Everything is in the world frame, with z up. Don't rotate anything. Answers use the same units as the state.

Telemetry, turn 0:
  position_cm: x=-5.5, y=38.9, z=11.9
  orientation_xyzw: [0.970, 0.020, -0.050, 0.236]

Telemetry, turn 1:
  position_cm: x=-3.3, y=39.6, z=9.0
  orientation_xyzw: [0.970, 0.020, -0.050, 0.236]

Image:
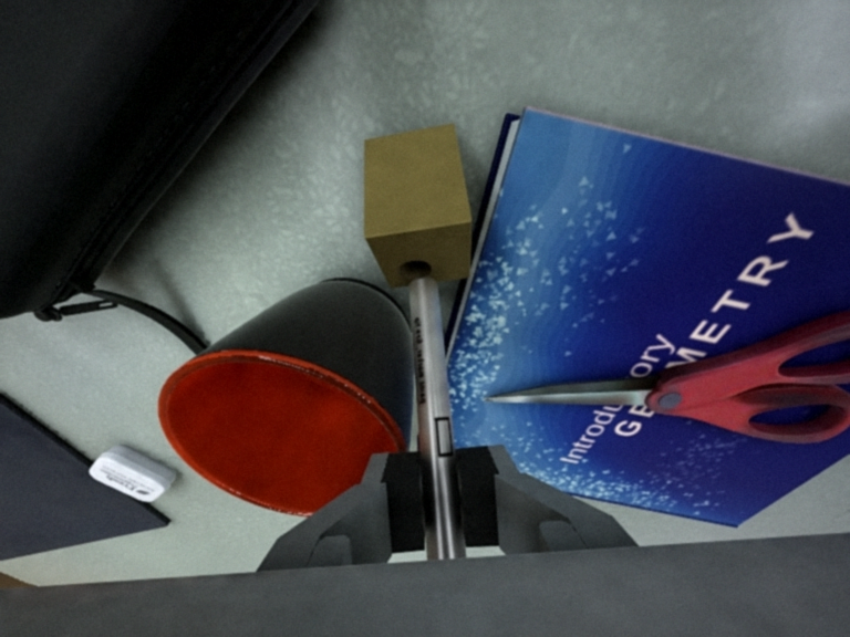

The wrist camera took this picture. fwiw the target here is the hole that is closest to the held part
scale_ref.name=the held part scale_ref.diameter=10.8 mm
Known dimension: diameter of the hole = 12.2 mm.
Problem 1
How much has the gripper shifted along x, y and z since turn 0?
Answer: x=2.2, y=0.7, z=-2.9
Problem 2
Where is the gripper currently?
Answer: x=-3.3, y=39.6, z=9.0
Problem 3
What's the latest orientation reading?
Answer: [0.970, 0.020, -0.050, 0.236]
